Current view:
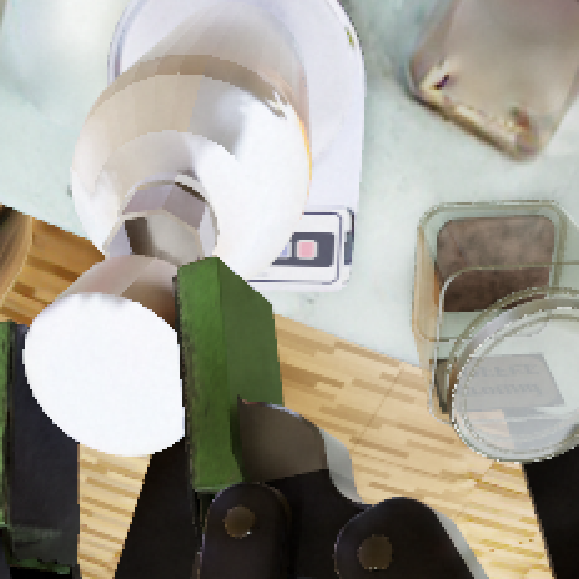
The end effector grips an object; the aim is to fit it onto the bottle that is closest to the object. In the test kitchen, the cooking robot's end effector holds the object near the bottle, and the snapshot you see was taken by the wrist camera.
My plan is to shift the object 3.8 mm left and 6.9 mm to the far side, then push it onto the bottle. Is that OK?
Not yet. Swing the object's rear end 9 degrees right and 2 degrees to the far side, pivoting on its leading end. Then make that move, and guide it straight on.
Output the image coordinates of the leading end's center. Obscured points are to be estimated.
(143, 333)
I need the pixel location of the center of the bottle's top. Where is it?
(154, 257)
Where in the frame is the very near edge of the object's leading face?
(171, 263)
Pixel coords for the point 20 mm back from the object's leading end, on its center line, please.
(104, 383)
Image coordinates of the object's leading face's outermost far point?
(117, 394)
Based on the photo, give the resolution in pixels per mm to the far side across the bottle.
3.5
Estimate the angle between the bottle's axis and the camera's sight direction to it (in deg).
29 degrees
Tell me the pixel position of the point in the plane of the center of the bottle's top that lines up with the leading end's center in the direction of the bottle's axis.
(177, 240)
